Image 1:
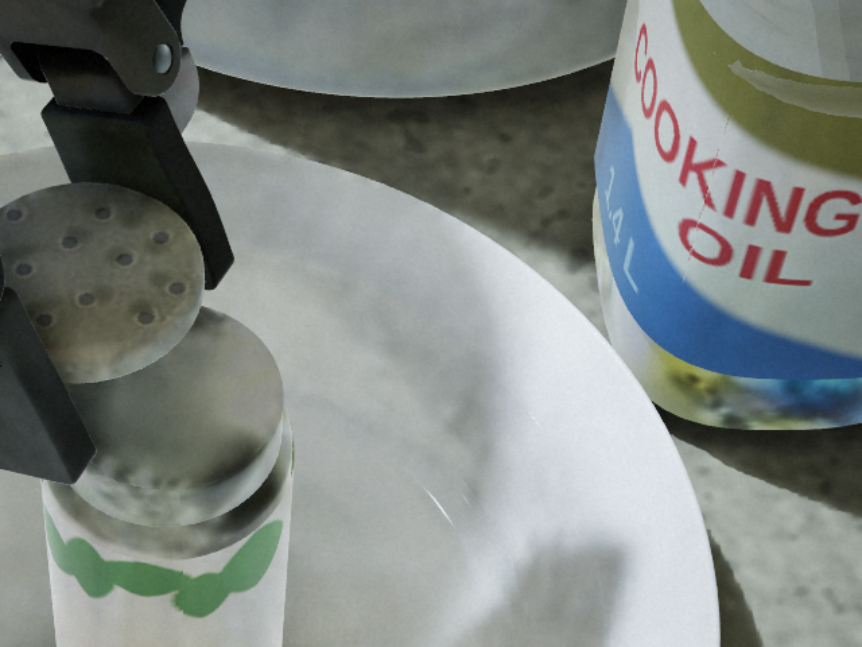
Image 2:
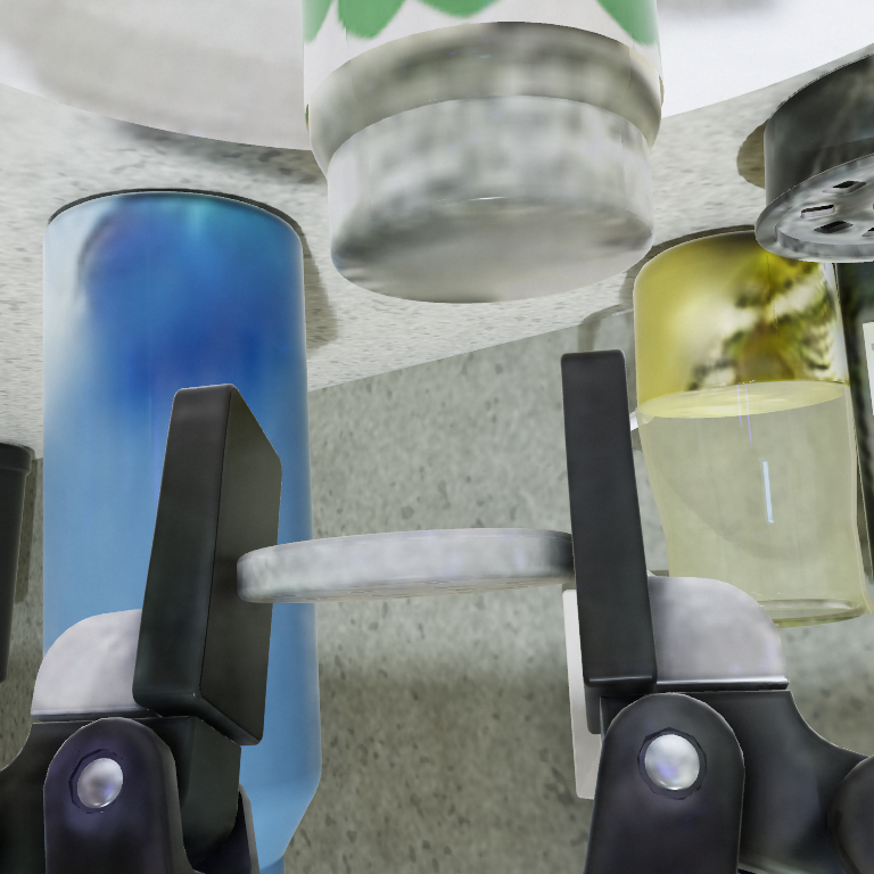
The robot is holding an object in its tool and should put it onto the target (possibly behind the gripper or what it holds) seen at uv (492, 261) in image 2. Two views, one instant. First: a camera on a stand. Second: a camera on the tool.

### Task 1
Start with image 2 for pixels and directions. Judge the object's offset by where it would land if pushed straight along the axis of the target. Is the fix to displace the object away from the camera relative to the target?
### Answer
Yes

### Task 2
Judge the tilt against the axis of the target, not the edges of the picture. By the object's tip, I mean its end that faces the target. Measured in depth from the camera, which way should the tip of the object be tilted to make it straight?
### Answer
Toward the camera

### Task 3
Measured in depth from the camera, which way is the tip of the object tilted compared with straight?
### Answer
Away from the camera

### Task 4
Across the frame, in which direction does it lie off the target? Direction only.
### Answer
left
